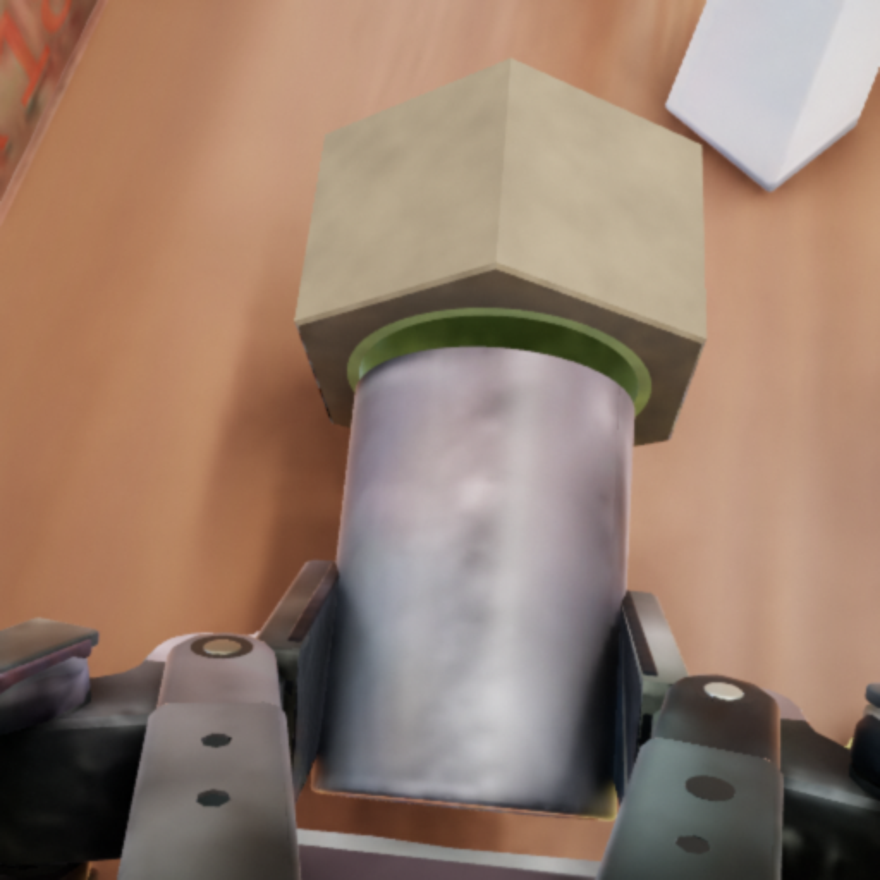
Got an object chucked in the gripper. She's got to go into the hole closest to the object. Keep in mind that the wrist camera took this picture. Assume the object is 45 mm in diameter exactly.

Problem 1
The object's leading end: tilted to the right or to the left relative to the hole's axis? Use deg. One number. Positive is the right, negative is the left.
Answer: 1

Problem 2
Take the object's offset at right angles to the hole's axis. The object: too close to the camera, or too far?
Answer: Too close

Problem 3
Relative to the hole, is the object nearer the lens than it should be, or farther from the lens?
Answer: Nearer

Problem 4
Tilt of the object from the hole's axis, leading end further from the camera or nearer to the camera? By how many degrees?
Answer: Nearer, 3°

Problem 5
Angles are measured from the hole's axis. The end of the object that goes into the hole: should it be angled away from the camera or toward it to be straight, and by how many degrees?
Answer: Away from the camera, 3°
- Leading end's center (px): [493, 407]
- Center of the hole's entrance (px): [497, 387]
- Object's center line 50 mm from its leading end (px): [468, 725]
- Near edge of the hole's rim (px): [502, 315]
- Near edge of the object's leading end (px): [497, 346]
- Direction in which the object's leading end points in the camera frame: [0.09, -0.93, 0.35]
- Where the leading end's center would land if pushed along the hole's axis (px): [495, 378]
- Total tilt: 3°
